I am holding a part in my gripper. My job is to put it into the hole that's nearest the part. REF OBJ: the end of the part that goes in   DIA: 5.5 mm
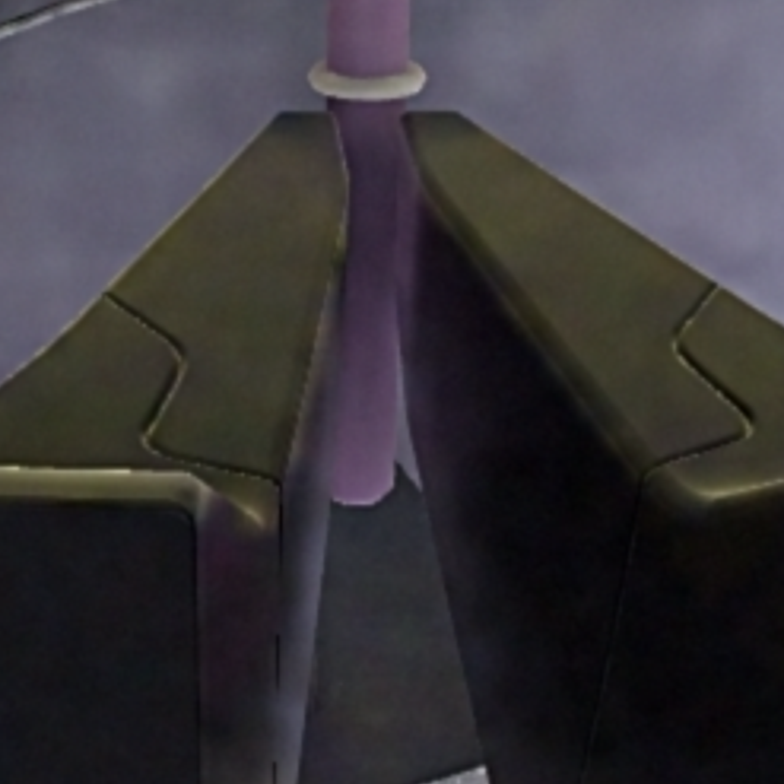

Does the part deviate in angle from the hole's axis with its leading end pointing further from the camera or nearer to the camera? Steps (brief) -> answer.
Leading end at (355, 491)
30 mm back along its center line: (366, 104)
If it were straight, that would be at (373, 125)
The difference has a component of 23.8 px further from the camera
At about 5.93 px/mm, that's 23.8 / 5.93 = 4.0 mm
Its back end leans asin(4.0 / 30) = 8° that way, so its leading end points nearer to the camera
Answer: Nearer

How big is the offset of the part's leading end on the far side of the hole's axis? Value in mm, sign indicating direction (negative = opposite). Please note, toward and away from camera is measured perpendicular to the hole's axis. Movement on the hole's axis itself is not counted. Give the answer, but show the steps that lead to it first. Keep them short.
Leading end at (355, 491), hole at (287, 682)
Gap along the axis ≈ 17.8 mm
Pushed straight in, it lands at (345, 663)
Its miss has a component of 20.7 px further from the camera
Scale that way ≈ 8.4 px/mm
Offset = 20.7 / 8.4 = 2.5 mm
Answer: 2.5

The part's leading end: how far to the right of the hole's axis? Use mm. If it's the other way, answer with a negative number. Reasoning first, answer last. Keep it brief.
Leading end at (355, 491), hole at (287, 682)
Gap along the axis ≈ 17.8 mm
Pushed straight in, it lands at (345, 663)
Its miss has a component of 56.7 px to the right
Scale that way ≈ 12.66 px/mm
Offset = 56.7 / 12.66 = 4.5 mm
Answer: 4.5
